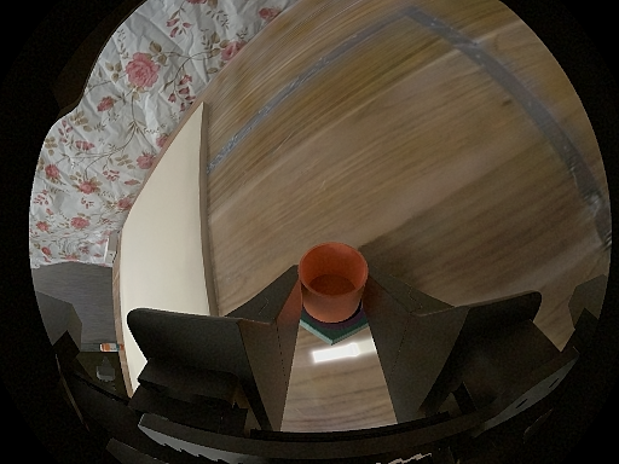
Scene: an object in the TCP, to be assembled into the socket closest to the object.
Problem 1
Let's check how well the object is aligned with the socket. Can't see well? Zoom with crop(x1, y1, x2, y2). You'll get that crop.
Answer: crop(260, 210, 410, 360)
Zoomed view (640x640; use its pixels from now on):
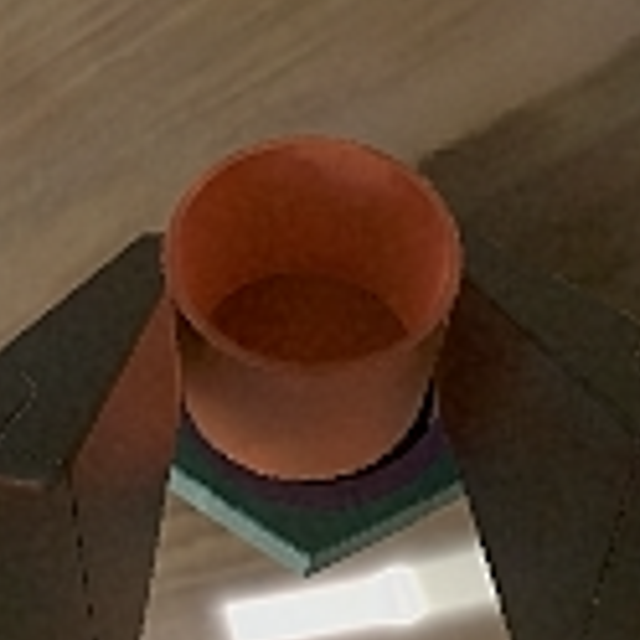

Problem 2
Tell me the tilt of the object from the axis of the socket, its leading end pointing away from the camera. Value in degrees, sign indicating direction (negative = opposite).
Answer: -11

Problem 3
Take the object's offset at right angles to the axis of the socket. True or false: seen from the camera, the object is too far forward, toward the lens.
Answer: True

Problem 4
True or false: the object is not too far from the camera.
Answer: True

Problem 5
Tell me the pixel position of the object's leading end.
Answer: (303, 371)

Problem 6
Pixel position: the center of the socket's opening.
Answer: (321, 357)

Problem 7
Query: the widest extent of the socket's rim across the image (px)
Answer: 257

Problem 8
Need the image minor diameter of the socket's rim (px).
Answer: 241

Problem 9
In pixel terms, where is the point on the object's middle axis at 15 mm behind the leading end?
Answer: (308, 302)

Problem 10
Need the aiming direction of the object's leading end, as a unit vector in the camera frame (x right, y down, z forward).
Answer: [0.03, 0.70, 0.71]

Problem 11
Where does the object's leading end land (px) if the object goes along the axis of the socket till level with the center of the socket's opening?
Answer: (301, 389)

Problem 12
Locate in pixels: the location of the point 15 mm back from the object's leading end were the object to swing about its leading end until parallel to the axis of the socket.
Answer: (305, 327)
